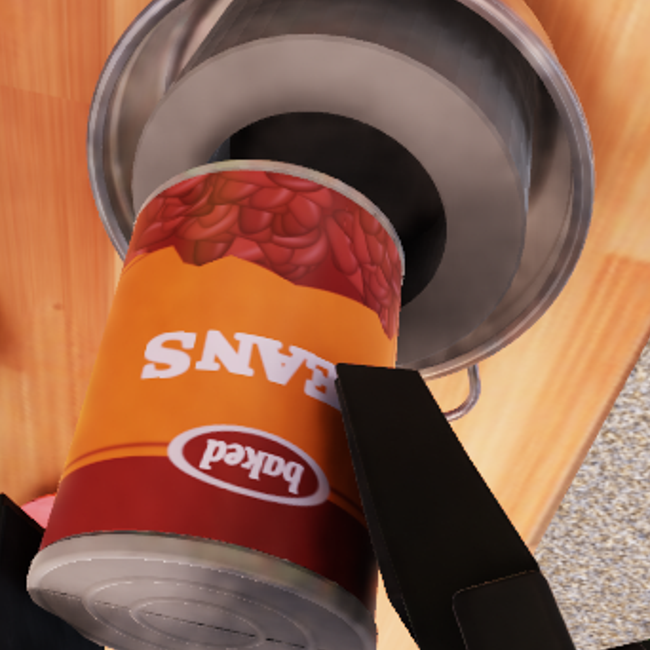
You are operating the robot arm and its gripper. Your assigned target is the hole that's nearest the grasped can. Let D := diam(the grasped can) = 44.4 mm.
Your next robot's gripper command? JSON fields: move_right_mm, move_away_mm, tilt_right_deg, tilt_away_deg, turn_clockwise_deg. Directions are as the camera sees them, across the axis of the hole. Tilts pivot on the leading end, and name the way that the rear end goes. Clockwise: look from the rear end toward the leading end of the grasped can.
{"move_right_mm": 6.0, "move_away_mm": 3.1, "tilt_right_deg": -9, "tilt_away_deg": -11, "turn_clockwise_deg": 0}
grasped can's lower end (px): x=266, y=257
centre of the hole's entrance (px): x=316, y=227
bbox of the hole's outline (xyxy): [195, 112, 446, 324]
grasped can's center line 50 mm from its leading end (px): x=213, y=542
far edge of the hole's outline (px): x=280, y=314
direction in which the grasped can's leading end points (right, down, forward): [0.19, -0.80, 0.56]
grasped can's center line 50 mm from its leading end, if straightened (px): x=168, y=489
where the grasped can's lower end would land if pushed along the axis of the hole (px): x=289, y=201
